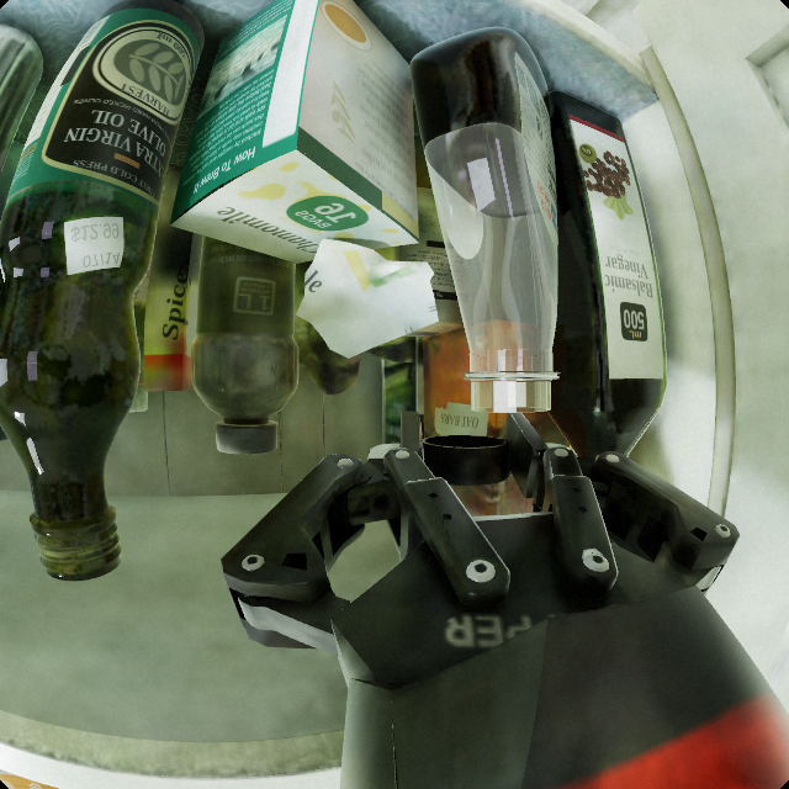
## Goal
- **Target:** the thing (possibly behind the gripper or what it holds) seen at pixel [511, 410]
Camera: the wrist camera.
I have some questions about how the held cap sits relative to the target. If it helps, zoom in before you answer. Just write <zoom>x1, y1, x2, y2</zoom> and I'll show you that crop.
<zoom>310, 320, 580, 590</zoom>
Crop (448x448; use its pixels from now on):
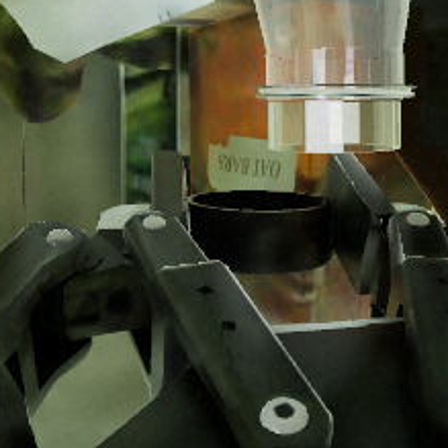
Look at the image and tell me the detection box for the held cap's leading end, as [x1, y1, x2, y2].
[184, 188, 332, 211]
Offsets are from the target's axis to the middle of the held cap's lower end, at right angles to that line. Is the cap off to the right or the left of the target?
It's off to the left.
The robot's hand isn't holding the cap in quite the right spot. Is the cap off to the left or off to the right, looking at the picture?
It's off to the left.
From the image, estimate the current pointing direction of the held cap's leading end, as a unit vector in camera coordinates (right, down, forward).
[-0.01, -1.00, -0.03]
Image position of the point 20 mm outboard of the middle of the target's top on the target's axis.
(333, 227)
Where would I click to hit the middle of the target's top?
(335, 148)
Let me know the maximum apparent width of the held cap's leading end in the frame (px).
148 px
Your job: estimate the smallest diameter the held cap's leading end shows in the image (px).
23 px
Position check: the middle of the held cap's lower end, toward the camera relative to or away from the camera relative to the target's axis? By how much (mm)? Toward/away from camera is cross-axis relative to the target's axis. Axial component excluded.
Unclear from this view: probably between 9.0 mm toward and 15.0 mm away. I'd look again from closer, or from another side.
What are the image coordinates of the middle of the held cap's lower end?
(258, 198)
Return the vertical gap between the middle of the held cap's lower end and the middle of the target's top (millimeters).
13.2 mm
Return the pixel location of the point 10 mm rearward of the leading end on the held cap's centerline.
(257, 236)
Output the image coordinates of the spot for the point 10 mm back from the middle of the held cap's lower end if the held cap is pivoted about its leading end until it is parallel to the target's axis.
(257, 236)
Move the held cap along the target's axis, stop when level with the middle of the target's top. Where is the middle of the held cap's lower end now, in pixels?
(258, 147)
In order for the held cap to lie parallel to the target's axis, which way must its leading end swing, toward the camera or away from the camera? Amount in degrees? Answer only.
away, 1 degree
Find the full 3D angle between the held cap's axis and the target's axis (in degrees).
1 degree
